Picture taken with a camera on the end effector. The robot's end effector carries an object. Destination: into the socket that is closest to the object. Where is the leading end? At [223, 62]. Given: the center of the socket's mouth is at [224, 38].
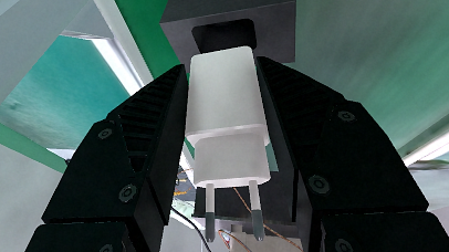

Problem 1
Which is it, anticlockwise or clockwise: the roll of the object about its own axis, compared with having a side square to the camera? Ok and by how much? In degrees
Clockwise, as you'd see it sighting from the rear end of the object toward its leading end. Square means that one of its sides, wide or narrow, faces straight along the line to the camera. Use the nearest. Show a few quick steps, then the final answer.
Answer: Across its leading end, its midline runs from [195, 67] to [253, 57]
Square to the camera, that would run from [194, 64] to [253, 60]
So it's rolled about 10° anticlockwise
Answer: 10° anticlockwise
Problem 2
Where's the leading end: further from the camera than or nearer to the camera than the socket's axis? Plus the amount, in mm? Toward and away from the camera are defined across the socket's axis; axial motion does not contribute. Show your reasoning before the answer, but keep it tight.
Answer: Leading end at [223, 62], socket at [224, 38]
Gap along the axis ≈ 23.2 mm
Pushed straight in, it lands at [224, 38]
Its miss has a component of 0.0 px nearer to the camera
Scale that way ≈ 1.0 px/mm
Offset = 0.0 / 1.0 = 0.0 mm
Answer: 0.0 mm
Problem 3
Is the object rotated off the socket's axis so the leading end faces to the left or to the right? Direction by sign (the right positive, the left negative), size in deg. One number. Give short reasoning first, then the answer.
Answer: Leading end at [223, 62]
50 mm back along its center line: [228, 136]
If it were straight, that would be at [219, 137]
The difference has a component of 8.5 px to the right
At about 2.01 px/mm, that's 8.5 / 2.01 = 4.2 mm
Its rear end leans asin(4.2 / 50) = 5° that way, so its leading end points to the left
Answer: -5
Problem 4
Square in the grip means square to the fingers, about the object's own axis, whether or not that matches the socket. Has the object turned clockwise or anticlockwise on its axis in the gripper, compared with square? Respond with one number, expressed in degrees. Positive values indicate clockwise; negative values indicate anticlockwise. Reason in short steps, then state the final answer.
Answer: Across its leading end, its midline runs from [195, 67] to [253, 57]
Square in the fingers, that would run from [194, 65] to [253, 59]
So it's rolled about 7° anticlockwise
Answer: -7
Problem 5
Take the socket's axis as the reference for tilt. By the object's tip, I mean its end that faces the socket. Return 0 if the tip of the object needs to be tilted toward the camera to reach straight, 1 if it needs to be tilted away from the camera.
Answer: 0
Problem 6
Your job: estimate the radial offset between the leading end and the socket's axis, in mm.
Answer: 0.0
